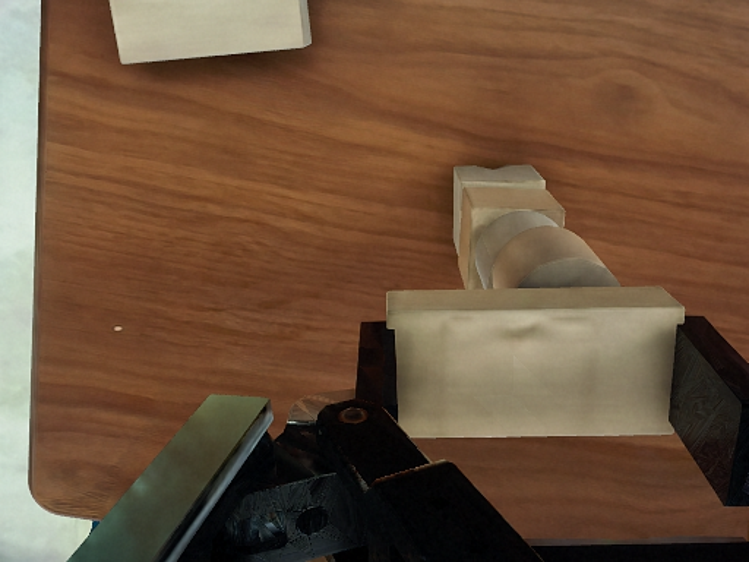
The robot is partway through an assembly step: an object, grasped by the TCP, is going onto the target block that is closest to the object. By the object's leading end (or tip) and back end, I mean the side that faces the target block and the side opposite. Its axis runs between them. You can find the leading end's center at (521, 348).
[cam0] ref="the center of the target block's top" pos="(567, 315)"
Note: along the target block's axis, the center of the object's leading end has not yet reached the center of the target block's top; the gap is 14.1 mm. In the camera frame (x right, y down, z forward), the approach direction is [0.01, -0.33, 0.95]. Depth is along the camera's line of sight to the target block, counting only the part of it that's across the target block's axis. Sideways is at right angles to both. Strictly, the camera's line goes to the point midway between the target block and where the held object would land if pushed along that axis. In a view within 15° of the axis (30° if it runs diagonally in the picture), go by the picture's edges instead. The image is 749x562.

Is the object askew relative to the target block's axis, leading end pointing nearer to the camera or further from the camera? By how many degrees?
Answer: 3 degrees further
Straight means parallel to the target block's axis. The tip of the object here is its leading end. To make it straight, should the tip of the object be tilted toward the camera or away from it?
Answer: The tip should be tilted 3° toward the camera.
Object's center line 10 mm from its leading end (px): (529, 365)
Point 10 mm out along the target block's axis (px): (576, 331)
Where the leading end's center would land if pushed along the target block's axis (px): (511, 324)
